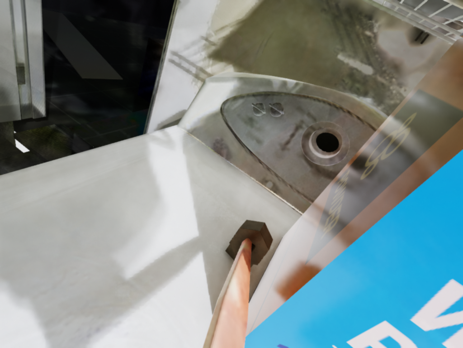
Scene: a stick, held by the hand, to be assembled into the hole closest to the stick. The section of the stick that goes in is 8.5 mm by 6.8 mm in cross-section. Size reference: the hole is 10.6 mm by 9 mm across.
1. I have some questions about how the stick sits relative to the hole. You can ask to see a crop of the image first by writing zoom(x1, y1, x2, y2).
zoom(190, 180, 290, 280)
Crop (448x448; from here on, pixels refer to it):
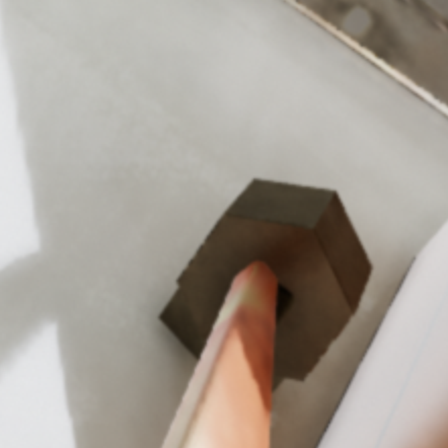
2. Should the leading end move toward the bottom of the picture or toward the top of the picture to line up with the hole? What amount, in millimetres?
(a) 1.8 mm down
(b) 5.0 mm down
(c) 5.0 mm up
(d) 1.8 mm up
b
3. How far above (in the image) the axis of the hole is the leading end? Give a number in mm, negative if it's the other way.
5.0
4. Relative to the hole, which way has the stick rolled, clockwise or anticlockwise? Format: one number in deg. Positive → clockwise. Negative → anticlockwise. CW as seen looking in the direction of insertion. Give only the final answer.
15.5
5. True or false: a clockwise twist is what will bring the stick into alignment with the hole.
False
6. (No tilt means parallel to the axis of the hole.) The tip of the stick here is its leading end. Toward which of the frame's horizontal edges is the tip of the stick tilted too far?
Toward the top edge
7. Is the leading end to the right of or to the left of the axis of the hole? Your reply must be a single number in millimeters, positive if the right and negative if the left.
-0.6
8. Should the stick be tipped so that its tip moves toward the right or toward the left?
Its tip should move toward the right.
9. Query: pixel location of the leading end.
(257, 276)
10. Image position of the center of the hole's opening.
(262, 298)
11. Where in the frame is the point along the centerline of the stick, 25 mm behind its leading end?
(243, 339)
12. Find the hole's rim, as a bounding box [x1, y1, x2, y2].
[228, 263, 298, 332]
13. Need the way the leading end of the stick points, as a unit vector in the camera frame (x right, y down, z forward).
[0.16, -0.14, 0.98]
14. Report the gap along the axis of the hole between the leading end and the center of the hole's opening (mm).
2.3 mm
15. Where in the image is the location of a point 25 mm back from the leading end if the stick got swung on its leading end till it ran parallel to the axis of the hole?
(221, 330)
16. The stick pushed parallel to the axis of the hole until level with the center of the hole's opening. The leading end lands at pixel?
(259, 272)
